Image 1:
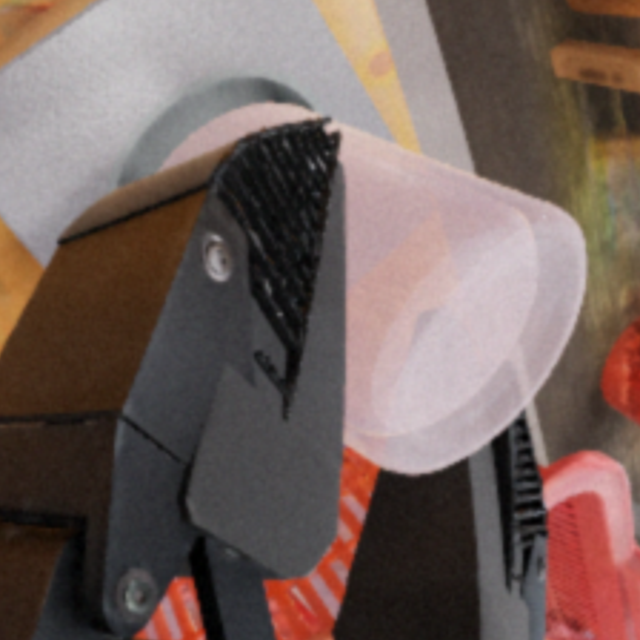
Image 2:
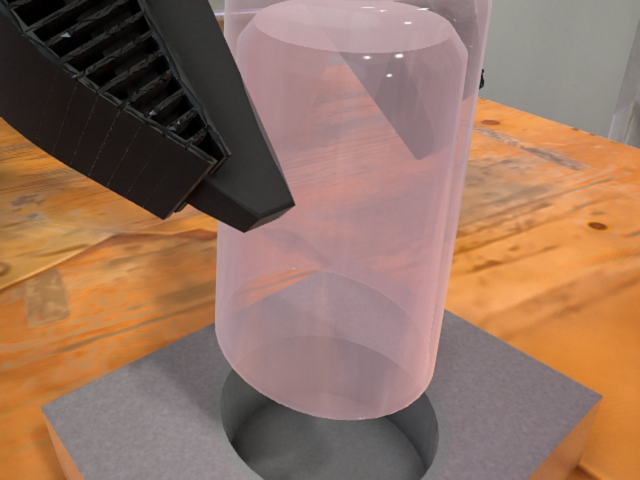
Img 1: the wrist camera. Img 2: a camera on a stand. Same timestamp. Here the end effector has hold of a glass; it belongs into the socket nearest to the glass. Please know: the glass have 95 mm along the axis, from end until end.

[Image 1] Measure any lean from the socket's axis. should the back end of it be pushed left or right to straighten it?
left
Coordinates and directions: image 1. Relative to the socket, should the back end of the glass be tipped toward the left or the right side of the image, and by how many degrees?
Toward the left side, 4 degrees
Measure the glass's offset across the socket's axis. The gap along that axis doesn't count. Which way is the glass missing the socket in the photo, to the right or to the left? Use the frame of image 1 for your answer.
It's missing it to the left.
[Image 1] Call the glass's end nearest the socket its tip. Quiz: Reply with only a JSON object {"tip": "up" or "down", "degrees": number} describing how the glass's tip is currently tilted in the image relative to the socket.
{"tip": "down", "degrees": 3}
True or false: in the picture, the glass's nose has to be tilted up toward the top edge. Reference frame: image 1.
True
